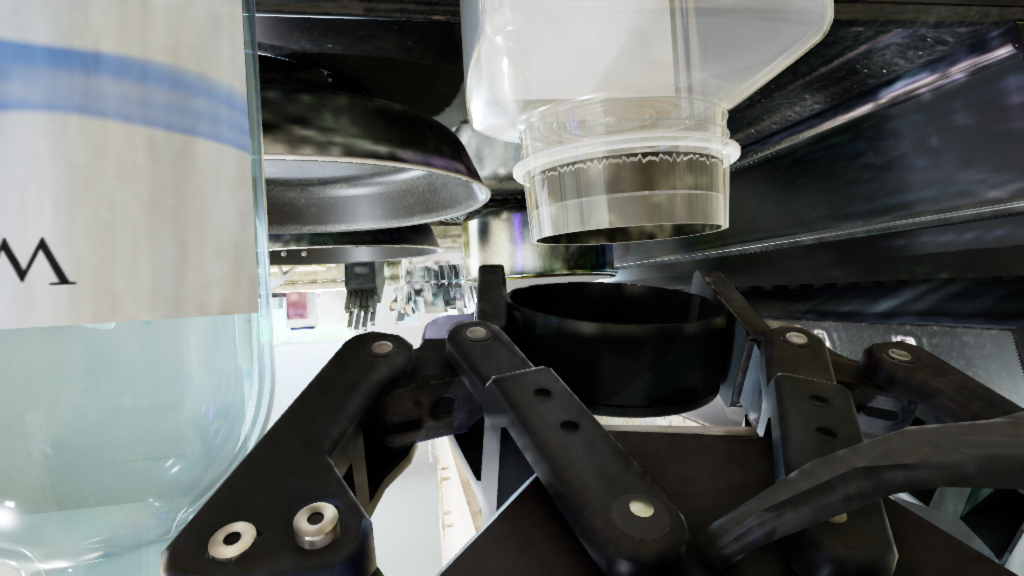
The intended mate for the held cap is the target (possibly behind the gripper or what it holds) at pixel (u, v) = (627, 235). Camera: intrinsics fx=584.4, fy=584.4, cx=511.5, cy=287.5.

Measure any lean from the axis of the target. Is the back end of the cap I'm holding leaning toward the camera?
No.
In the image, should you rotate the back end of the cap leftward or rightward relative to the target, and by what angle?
Rightward, 7.0°
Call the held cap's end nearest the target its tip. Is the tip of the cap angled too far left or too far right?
Too far right
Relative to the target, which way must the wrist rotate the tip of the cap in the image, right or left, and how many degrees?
Left, 7.0 degrees
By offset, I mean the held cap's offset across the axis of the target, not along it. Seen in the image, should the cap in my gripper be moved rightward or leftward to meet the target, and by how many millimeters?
Rightward, 5 mm
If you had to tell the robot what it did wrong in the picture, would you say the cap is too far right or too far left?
I'd say it's too far left.
